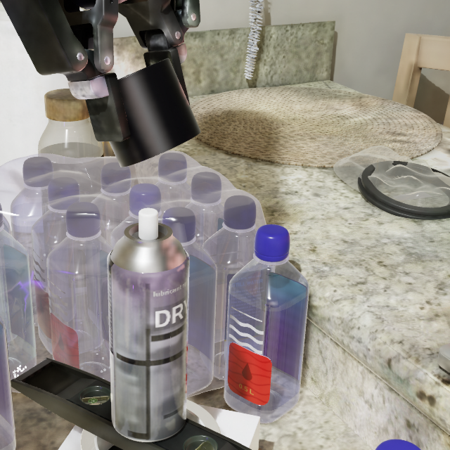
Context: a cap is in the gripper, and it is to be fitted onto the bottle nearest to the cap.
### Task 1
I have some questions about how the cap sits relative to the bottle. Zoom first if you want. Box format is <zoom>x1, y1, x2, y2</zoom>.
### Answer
<zoom>70, 40, 280, 250</zoom>
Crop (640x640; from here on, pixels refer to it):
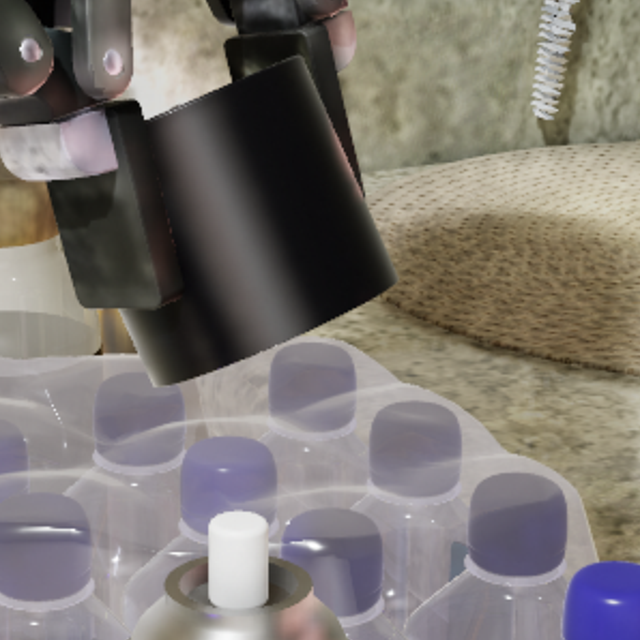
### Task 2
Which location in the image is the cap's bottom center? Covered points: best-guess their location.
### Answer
(276, 332)
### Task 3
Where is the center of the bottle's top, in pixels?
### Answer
(238, 520)
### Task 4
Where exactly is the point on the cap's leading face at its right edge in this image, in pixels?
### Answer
(399, 278)
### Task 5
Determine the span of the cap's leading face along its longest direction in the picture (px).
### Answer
267
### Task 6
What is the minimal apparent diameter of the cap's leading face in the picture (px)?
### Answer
24
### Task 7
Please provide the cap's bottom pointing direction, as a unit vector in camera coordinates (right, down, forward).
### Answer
[0.39, 0.90, 0.21]
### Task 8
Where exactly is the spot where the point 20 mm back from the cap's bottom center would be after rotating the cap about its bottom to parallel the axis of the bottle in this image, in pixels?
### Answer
(276, 232)
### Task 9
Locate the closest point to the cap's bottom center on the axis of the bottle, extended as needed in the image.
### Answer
(237, 327)
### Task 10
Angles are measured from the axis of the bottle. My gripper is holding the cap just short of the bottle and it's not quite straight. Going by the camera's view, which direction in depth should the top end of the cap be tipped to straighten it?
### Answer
Toward the camera
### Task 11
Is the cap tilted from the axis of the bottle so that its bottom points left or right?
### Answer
right
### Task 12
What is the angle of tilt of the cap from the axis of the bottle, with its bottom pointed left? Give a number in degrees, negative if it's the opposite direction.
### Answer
-24
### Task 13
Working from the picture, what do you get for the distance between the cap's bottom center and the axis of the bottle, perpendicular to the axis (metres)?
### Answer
0.008
